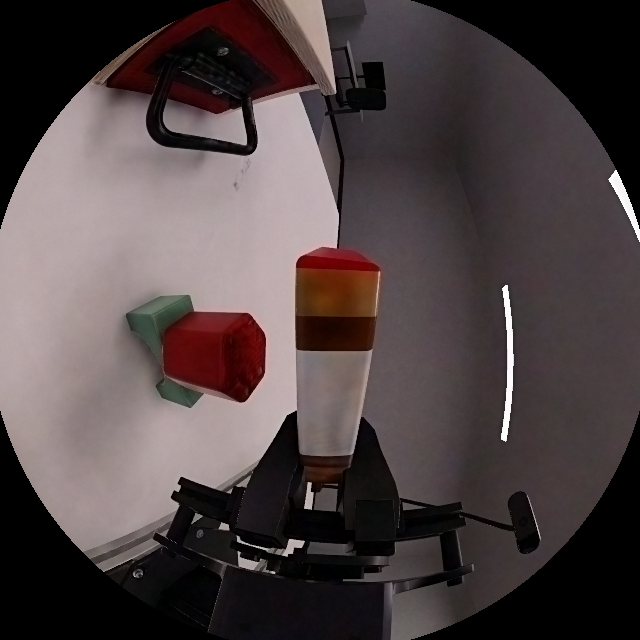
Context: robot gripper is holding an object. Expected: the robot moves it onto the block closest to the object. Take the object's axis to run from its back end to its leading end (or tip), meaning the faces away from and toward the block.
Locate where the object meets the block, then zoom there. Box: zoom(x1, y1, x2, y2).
zoom(90, 210, 400, 520)
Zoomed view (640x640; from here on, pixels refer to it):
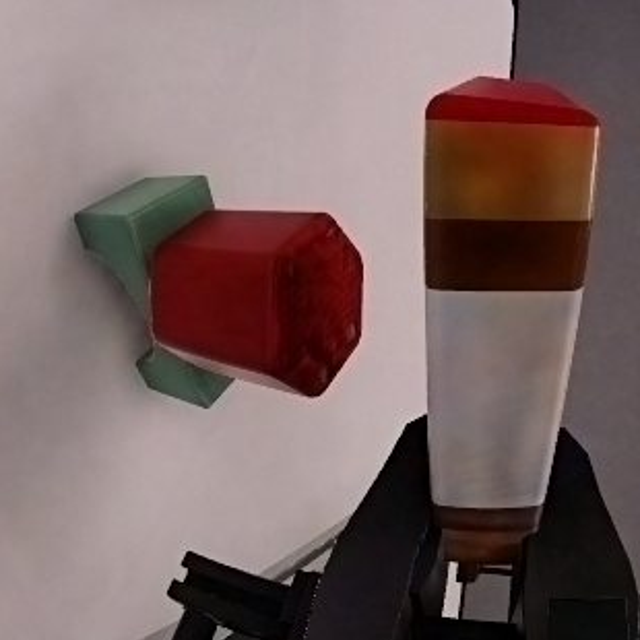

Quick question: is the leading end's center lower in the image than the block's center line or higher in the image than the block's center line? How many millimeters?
higher, 0.5 mm

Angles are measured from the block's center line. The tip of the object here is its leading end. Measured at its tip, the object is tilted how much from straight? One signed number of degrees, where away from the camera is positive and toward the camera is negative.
-11°

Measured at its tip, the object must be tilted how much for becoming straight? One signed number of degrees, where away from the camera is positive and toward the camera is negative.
+11°

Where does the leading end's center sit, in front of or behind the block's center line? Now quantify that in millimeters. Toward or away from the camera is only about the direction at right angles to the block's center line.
in front, 18.3 mm

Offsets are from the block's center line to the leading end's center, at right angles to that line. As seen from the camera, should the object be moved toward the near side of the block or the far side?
far

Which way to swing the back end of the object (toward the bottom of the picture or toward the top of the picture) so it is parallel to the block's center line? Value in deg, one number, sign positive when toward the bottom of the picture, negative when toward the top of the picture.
1

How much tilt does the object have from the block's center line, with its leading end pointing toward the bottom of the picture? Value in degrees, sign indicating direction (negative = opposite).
1
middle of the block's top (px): [326, 306]
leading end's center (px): [449, 317]
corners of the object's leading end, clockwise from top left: [417, 97], [470, 71], [460, 390], [431, 565]
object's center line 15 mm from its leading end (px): [539, 323]
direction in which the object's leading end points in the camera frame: [-1.00, -0.06, 0.07]
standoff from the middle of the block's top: 34.9 mm
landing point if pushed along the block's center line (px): [279, 297]
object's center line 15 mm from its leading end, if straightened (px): [539, 324]
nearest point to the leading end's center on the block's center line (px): [474, 322]
